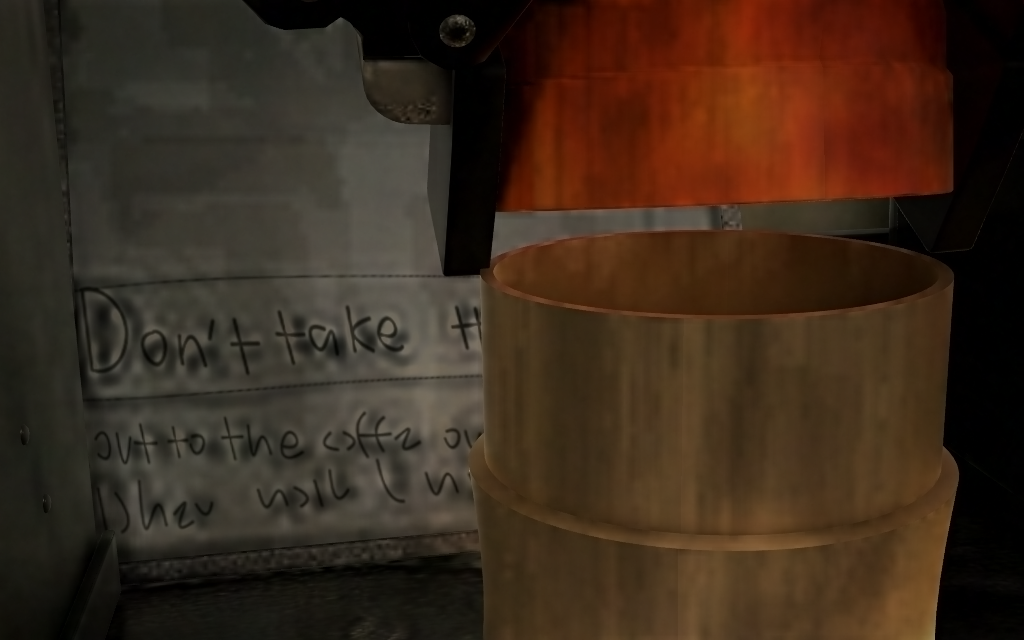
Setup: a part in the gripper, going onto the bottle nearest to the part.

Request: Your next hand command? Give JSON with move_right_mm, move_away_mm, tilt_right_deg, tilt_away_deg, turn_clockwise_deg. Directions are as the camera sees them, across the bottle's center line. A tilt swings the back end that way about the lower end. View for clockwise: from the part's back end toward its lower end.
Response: {"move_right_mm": 0.9, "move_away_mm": -14.9, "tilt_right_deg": 2, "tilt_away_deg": -7, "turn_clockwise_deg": 0}
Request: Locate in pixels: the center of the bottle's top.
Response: [710, 265]
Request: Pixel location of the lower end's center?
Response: [705, 201]
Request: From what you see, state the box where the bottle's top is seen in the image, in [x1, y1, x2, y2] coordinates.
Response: [480, 228, 955, 317]
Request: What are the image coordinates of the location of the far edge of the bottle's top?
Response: [710, 228]
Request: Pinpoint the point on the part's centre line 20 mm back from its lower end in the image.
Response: [702, 75]
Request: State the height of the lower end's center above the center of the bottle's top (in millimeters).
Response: 7.5
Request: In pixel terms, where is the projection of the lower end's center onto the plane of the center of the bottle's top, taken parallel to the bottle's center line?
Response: [704, 248]
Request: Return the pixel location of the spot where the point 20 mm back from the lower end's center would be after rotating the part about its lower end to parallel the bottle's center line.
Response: [707, 74]
